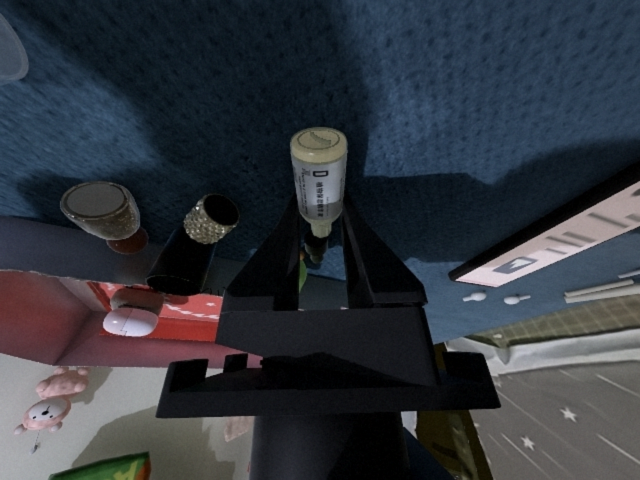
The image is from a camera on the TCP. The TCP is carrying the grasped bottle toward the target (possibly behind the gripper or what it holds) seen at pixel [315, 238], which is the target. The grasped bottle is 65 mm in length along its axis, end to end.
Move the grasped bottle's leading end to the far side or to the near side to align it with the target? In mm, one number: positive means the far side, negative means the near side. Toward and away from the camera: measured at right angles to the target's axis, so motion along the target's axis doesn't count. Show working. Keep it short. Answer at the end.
Leading end at (321, 230), target at (315, 238)
Gap along the axis ≈ 11.5 mm
Pushed straight in, it lands at (321, 240)
Its miss has a component of 2.5 px to the near side
Scale that way ≈ 1.03 px/mm
Offset = 2.5 / 1.03 = 2.4 mm
Answer: 2.4

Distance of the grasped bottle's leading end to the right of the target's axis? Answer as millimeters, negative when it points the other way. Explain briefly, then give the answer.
Leading end at (321, 230), target at (315, 238)
Gap along the axis ≈ 11.5 mm
Pushed straight in, it lands at (321, 240)
Its miss has a component of 5.7 px right
Scale that way ≈ 1.31 px/mm
Offset = 5.7 / 1.31 = 4.4 mm
Answer: 4.4
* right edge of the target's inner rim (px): (325, 237)
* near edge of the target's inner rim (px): (316, 246)
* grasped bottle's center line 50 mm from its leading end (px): (319, 166)
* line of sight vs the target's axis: 39 deg
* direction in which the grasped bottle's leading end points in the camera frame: [0.03, 0.63, 0.78]
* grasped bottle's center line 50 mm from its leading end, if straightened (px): (318, 167)
